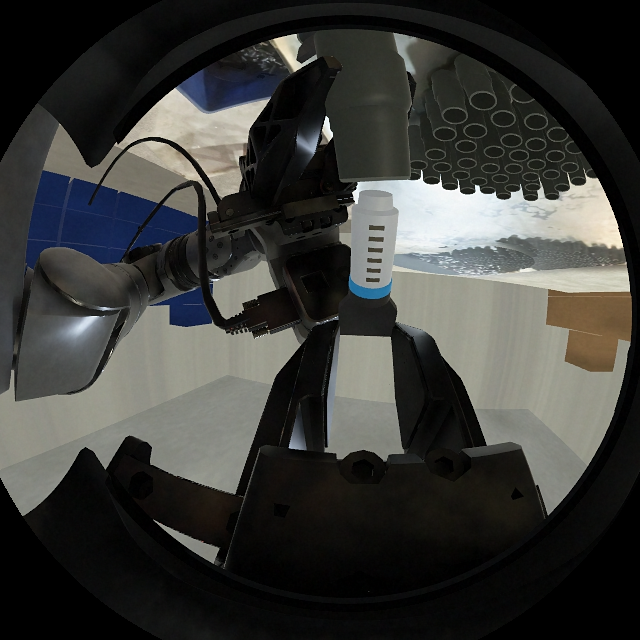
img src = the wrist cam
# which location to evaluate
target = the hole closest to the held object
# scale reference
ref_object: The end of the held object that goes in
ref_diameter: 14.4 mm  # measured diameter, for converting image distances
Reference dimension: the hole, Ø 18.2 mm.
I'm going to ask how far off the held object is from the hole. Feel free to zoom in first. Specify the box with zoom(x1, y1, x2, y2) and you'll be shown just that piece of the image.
zoom(290, 150, 530, 390)
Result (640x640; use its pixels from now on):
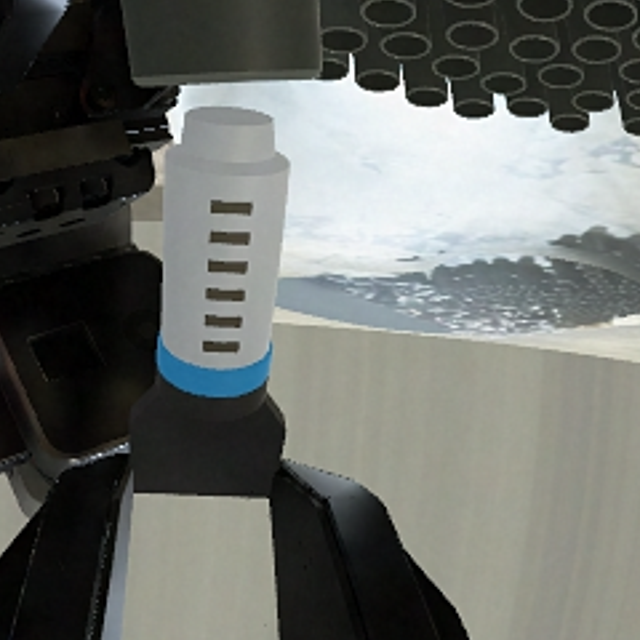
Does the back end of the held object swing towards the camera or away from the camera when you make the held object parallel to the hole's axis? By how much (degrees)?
Towards, 7.5°
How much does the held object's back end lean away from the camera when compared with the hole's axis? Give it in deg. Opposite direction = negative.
7.5
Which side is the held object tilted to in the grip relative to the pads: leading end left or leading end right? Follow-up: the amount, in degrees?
Right, 0.1°
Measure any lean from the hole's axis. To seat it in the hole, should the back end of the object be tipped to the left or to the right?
right
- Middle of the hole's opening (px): (227, 78)
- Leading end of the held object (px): (229, 115)
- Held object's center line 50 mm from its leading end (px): (205, 449)
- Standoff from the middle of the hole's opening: 4.2 mm
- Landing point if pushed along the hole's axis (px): (225, 78)
